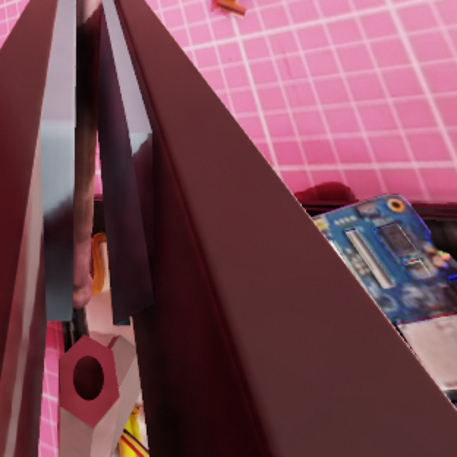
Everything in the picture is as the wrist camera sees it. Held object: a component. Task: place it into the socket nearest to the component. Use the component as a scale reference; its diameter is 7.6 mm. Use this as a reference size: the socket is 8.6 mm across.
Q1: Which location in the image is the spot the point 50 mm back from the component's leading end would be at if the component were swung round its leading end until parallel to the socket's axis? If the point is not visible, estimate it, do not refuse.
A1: (85, 144)
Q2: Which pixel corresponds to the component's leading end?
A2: (77, 292)
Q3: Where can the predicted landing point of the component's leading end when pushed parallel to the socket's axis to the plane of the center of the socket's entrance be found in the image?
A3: (74, 351)
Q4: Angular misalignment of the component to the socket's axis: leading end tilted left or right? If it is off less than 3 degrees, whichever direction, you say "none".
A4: none
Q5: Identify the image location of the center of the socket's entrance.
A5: (88, 377)
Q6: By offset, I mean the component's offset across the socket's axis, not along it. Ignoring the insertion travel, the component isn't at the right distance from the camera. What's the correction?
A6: Bring it closer to the camera.
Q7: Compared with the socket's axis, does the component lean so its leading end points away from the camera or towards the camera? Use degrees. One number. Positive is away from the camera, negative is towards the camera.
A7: -4
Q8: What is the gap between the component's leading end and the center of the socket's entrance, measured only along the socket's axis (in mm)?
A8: 29 mm
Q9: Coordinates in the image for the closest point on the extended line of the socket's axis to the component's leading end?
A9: (93, 318)
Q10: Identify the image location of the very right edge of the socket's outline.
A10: (104, 379)
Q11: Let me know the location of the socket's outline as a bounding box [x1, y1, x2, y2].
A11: [72, 355, 103, 400]
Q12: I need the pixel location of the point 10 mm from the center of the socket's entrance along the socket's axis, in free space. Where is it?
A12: (90, 358)
